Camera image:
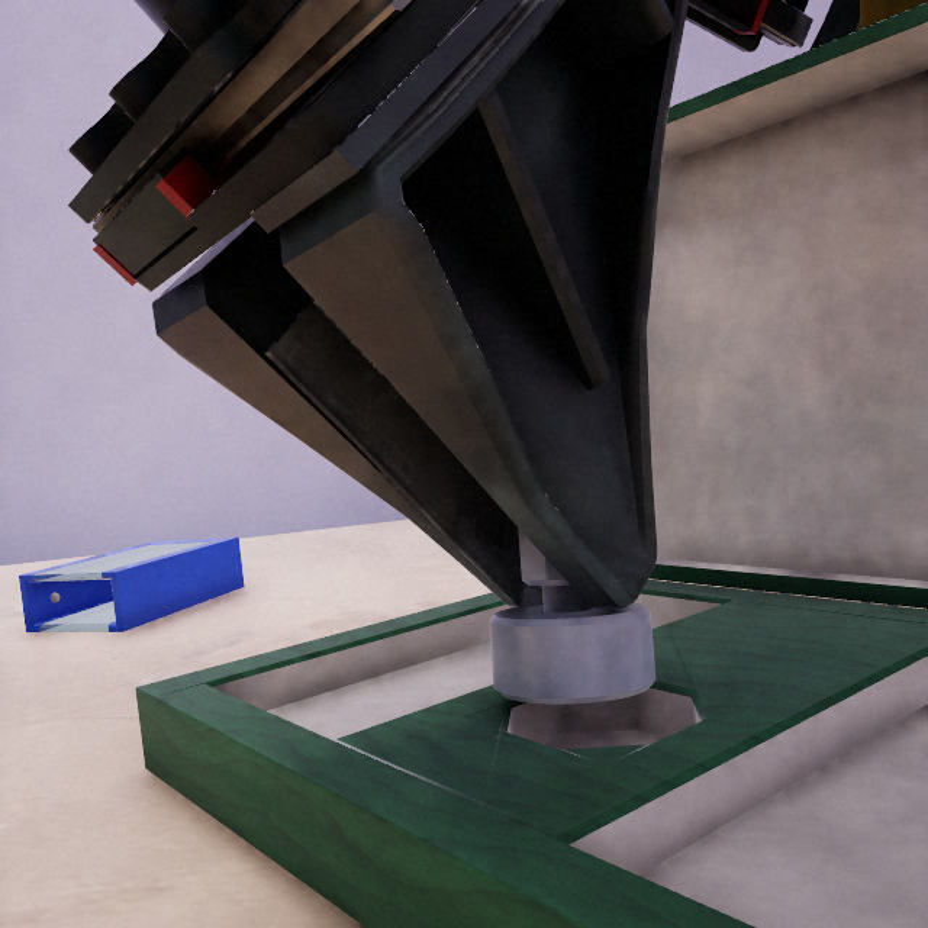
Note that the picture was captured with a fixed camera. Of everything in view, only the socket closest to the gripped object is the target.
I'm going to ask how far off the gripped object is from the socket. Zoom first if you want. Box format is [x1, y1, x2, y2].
[340, 420, 810, 890]
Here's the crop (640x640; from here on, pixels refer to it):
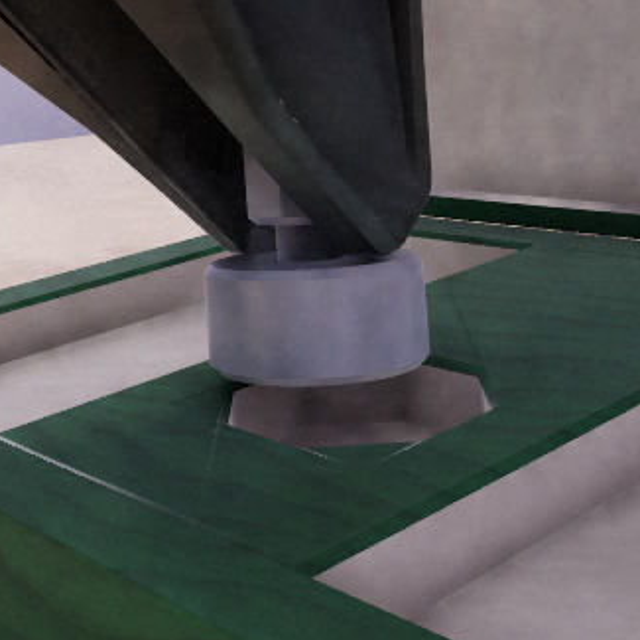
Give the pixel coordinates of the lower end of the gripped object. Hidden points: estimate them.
(319,364)
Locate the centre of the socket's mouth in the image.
(355,393)
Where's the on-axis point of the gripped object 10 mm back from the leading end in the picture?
(312,279)
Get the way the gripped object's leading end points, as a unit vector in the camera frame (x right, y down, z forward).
[0.07, 1.00, -0.06]
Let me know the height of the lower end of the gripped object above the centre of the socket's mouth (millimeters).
2.2
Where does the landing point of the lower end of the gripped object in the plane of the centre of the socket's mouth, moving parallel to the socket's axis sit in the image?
(321,382)
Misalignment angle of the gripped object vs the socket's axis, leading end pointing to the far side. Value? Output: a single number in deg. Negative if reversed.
-7
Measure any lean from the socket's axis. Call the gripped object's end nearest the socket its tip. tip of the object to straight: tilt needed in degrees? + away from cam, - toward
+7°
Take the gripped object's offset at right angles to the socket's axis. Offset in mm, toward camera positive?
-4.6 mm
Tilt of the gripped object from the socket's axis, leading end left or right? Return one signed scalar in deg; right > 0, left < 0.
-1
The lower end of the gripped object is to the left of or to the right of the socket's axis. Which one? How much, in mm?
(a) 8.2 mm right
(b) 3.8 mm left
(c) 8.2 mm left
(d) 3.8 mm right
b
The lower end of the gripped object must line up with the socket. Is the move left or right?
right
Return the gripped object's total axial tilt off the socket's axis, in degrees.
7
